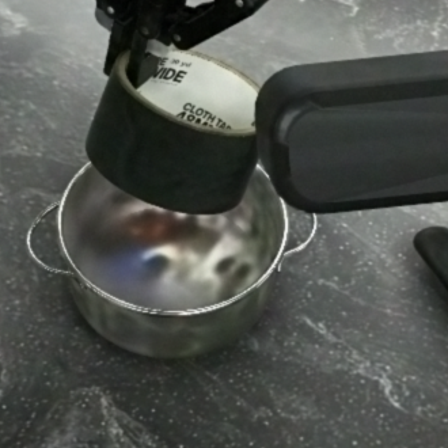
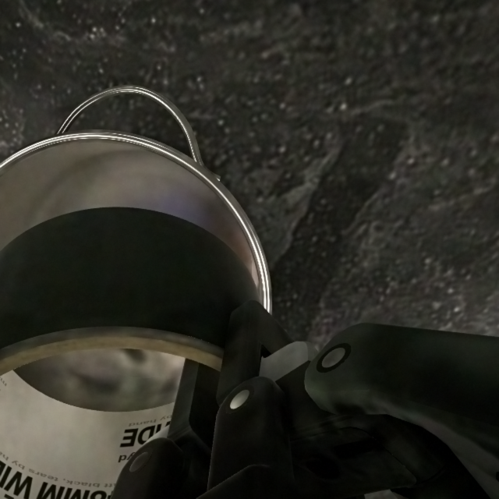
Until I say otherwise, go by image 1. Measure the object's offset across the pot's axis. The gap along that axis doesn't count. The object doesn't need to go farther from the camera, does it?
No, it doesn't.
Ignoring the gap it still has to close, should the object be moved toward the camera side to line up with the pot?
Yes
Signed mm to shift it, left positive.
-4.4 mm
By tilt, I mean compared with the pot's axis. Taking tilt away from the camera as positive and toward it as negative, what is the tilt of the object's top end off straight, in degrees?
+20°
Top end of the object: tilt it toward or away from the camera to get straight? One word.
toward
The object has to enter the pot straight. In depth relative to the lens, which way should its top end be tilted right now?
Toward the lens
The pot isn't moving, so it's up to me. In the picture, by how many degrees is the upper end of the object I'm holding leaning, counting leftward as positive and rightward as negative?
-18°
